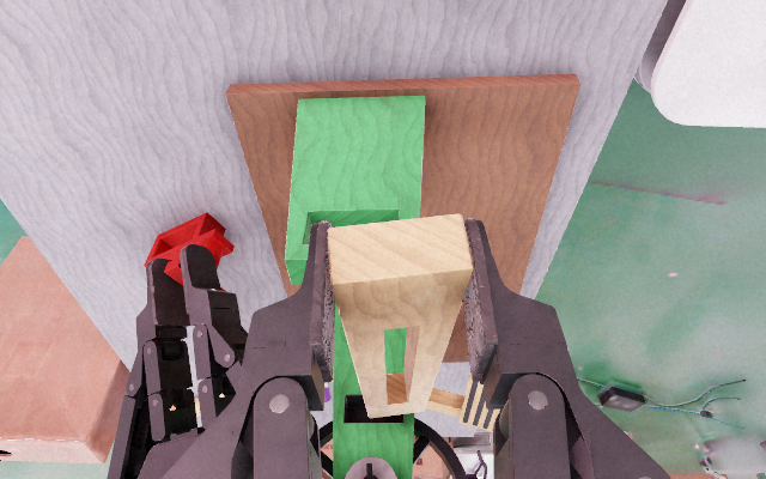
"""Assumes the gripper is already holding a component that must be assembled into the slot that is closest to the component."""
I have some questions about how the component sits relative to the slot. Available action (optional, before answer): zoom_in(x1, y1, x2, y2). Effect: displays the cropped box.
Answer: zoom_in(280, 259, 500, 479)
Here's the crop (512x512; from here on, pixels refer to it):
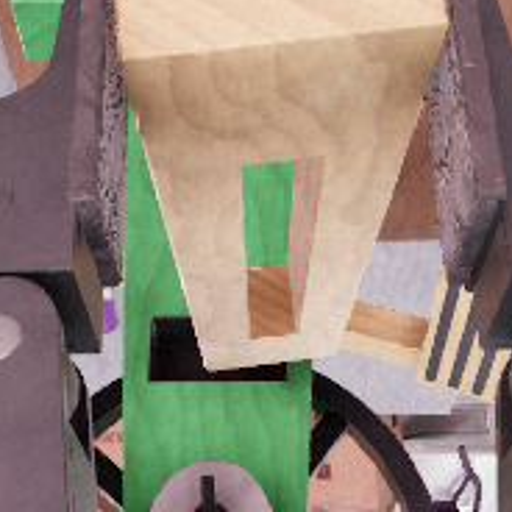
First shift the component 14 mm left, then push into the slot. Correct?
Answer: Not yet. Swing the component's tail end 14 deg away from the camera, pivoting on its leading end. Twist it 7 deg clockwise, as seen from its tail end. Then make that move, and slide it straight in.
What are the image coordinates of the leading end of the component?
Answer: (268, 331)
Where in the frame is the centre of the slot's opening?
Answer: (217, 347)
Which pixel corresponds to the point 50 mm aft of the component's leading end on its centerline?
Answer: (269, 288)
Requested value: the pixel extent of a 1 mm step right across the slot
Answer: 3.8
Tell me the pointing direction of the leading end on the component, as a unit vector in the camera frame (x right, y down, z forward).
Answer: [0.02, 0.49, 0.87]
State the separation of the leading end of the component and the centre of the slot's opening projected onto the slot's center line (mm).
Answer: 6 mm
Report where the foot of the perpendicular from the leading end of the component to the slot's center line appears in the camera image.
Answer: (215, 337)
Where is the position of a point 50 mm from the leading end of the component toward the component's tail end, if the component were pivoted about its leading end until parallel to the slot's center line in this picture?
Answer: (264, 235)
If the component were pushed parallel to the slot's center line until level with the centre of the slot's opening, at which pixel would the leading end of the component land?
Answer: (268, 342)
